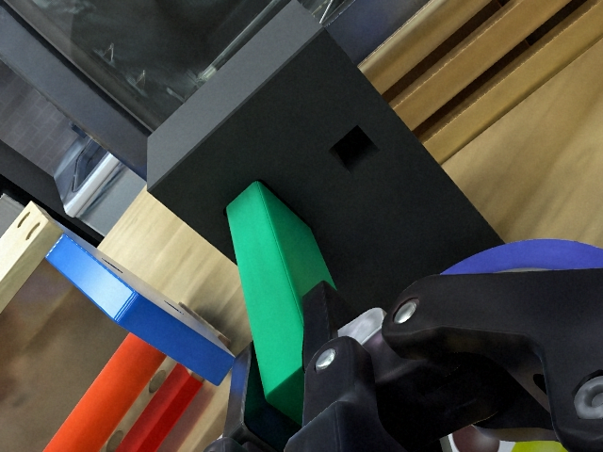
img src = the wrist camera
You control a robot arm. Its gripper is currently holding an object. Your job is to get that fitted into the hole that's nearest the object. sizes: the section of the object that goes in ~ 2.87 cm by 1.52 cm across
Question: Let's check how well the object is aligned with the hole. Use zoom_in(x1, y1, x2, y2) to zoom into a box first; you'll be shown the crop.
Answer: zoom_in(120, 140, 360, 380)
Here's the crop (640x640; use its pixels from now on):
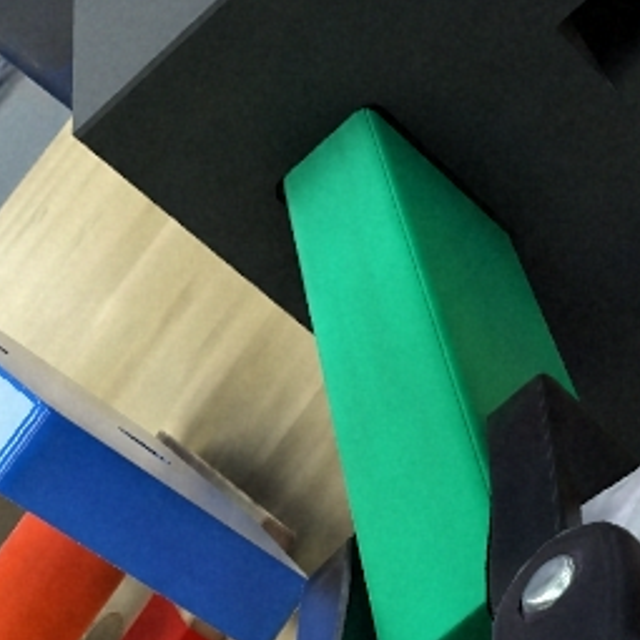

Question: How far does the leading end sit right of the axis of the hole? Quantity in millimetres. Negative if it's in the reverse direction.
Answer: -0.3

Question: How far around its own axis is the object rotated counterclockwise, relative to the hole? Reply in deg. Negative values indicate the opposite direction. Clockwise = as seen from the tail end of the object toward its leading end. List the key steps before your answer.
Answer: Across its leading end, its midline runs from (355, 250) to (442, 173)
Matched to the hole, that would run from (355, 250) to (443, 173)
So it's rolled about 0°
Answer: 0

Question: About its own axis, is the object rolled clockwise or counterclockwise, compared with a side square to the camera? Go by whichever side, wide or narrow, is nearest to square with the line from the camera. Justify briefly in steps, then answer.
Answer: Across its leading end, its midline runs from (355, 250) to (442, 173)
Square to the camera, that would run from (341, 230) to (455, 194)
So it's rolled about 27° counterclockwise
Answer: Counterclockwise

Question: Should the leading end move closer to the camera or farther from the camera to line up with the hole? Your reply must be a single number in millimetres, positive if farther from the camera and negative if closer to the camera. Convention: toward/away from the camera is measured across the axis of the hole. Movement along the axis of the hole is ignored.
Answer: 1.9
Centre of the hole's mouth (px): (403, 220)
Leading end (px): (398, 212)
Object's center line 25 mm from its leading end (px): (431, 313)
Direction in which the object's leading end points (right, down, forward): [-0.19, -0.47, 0.86]
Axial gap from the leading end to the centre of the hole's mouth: 0.9 mm
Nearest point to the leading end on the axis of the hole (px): (404, 223)
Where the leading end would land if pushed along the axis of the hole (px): (397, 208)
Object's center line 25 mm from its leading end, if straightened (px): (432, 315)
